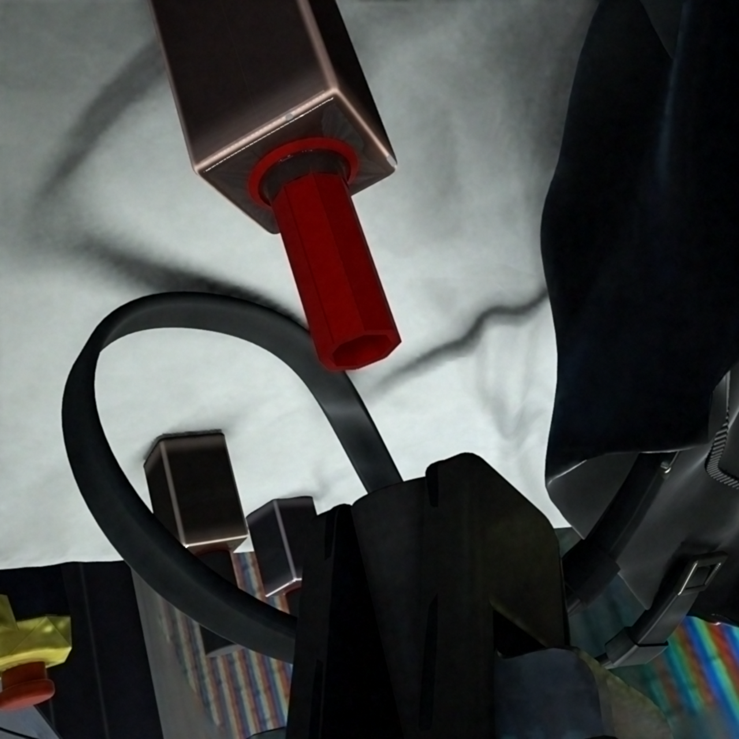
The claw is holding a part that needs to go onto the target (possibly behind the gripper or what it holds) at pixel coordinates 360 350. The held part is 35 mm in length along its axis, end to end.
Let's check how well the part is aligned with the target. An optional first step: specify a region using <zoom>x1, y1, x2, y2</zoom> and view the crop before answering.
<zoom>200, 270, 560, 630</zoom>
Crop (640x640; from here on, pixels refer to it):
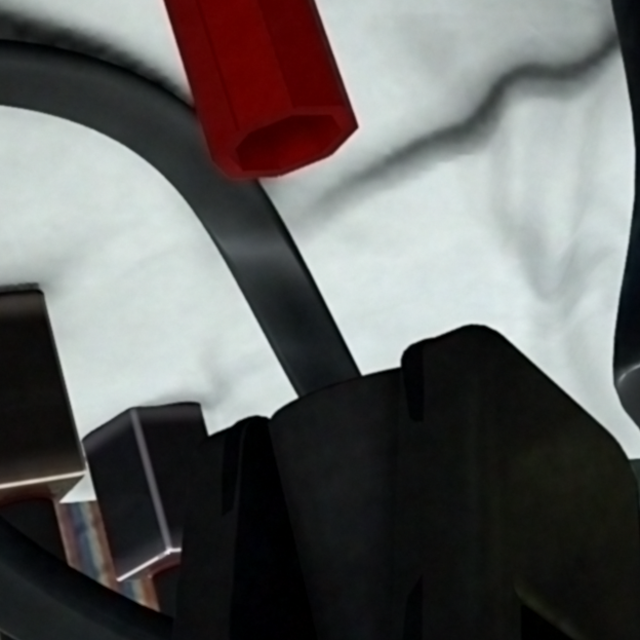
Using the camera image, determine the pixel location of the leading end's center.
[373, 394]
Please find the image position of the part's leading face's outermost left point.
[267, 422]
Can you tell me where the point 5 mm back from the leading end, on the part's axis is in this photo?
[389, 458]
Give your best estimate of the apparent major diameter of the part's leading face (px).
219 px
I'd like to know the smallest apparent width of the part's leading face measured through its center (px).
43 px
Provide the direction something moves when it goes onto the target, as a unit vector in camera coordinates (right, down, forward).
[-0.29, -0.87, 0.39]
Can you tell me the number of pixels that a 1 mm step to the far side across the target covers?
5.0
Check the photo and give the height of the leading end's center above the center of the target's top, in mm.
22.7 mm
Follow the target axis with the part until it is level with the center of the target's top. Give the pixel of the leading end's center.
[289, 139]
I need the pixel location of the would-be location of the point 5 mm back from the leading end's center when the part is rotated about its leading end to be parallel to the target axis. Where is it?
[393, 456]
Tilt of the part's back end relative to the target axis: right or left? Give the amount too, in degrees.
Left, 3.8°
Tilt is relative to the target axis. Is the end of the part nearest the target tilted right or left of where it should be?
right
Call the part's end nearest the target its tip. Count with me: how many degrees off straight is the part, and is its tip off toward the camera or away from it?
3.5 degrees, toward the camera.
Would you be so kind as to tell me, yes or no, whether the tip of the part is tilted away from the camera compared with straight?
No
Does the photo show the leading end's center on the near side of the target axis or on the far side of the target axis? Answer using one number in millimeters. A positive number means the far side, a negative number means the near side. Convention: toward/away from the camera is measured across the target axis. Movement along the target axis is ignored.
-0.6
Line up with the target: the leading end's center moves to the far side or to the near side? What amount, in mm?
Far side, 0.6 mm
